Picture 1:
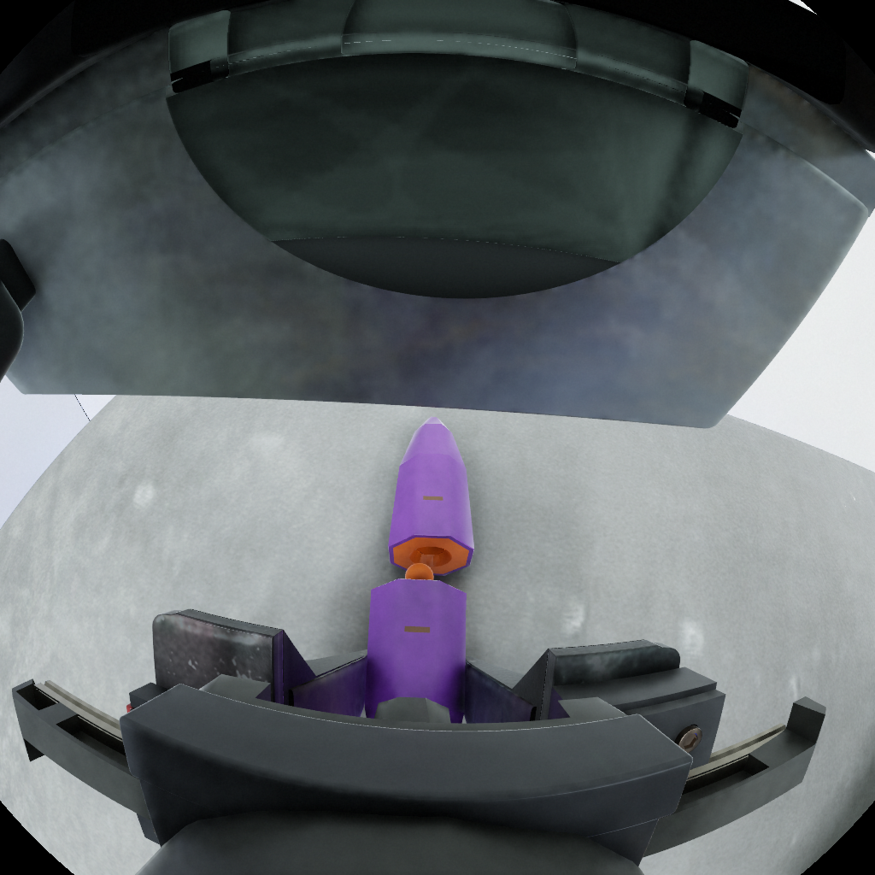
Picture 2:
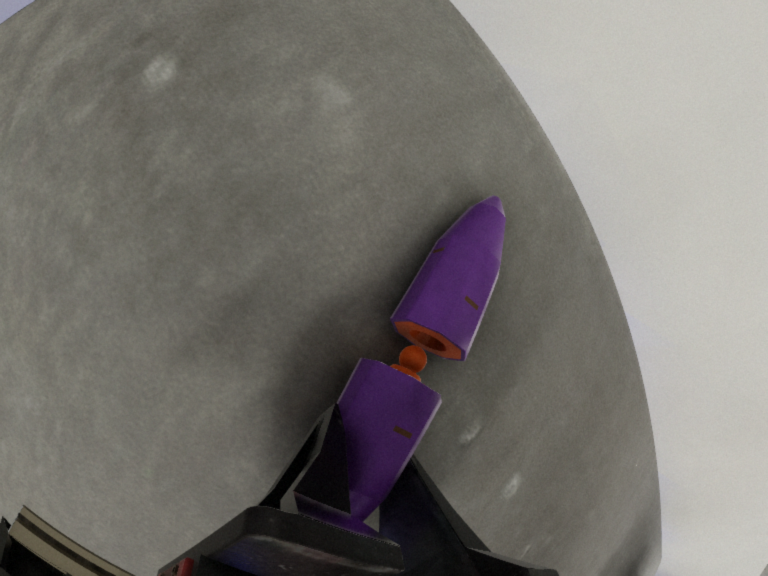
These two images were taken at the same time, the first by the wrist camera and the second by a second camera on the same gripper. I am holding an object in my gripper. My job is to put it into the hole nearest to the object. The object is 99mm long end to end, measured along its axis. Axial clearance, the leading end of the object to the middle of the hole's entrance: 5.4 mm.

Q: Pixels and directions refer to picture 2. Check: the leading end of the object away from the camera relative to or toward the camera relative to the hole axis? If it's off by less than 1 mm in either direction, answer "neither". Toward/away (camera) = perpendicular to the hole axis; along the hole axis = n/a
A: toward
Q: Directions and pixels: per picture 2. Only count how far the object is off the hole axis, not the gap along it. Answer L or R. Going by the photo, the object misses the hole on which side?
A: L
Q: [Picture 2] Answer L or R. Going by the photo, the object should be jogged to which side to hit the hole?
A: R
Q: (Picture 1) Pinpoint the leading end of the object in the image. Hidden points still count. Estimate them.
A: (419, 564)
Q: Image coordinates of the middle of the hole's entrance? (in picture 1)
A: (430, 556)
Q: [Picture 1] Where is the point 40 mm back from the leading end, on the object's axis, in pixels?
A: (416, 662)
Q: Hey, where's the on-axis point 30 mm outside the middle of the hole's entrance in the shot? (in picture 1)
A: (429, 626)
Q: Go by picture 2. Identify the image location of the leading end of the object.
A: (419, 347)
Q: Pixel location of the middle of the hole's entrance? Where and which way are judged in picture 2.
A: (428, 340)
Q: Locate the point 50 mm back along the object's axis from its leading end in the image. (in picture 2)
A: (358, 459)
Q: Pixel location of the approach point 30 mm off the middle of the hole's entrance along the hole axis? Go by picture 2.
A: (393, 404)
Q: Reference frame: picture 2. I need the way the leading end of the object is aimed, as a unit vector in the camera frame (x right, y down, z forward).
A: [0.47, -0.81, 0.36]
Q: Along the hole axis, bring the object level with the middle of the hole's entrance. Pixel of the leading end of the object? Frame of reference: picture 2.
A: (425, 335)
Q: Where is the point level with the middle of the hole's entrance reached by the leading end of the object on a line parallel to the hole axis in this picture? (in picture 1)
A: (420, 552)
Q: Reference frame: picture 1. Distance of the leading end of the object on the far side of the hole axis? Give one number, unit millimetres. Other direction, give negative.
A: -3
